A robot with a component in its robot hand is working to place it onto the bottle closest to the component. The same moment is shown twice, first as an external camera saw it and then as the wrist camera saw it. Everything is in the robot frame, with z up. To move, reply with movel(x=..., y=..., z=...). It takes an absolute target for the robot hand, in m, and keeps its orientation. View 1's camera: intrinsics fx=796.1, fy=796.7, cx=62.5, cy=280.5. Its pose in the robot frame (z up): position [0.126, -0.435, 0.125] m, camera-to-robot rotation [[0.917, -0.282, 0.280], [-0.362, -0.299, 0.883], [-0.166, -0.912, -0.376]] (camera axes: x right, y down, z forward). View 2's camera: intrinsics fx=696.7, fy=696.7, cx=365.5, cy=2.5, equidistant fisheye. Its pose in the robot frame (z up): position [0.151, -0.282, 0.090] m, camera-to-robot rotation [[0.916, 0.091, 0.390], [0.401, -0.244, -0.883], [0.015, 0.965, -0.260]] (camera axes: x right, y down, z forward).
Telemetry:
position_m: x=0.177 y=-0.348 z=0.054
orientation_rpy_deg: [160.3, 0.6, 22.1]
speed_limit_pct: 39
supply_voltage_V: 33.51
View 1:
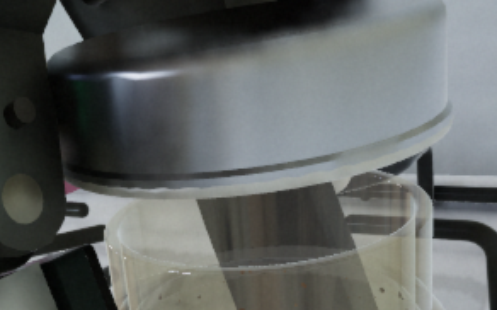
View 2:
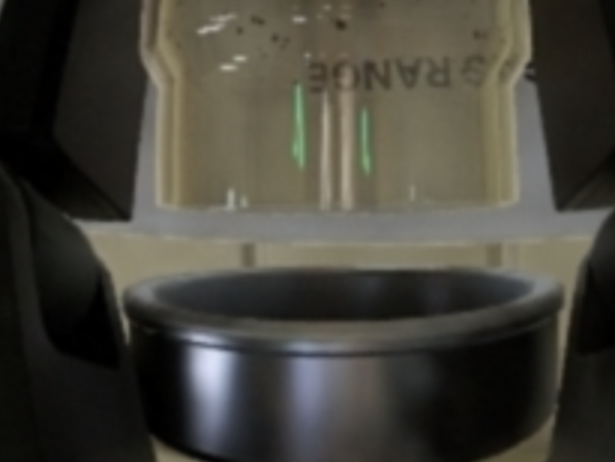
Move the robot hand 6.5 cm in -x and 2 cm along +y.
movel(x=0.112, y=-0.328, z=0.054)
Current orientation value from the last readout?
[160.3, 0.6, 22.1]
